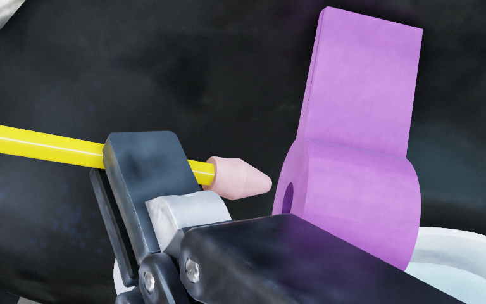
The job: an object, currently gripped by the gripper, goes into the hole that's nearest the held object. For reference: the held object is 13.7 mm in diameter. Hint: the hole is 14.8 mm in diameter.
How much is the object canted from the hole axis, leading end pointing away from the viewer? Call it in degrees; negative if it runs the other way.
+22

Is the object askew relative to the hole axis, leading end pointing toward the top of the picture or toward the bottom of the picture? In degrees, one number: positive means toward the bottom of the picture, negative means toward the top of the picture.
-1

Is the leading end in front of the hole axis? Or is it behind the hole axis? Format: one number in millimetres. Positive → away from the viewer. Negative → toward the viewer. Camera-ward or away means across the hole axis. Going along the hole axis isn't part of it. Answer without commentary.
-9.3

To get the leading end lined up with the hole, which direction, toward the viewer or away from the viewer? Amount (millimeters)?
Away, 9.3 mm

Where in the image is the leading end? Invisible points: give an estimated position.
(267, 184)

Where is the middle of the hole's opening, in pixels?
(287, 202)

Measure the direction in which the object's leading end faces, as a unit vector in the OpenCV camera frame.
[0.86, 0.17, 0.48]

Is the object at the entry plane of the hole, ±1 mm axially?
No

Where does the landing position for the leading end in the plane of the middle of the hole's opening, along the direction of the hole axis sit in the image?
(295, 189)

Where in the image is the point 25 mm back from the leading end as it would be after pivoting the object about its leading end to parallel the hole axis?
(194, 170)
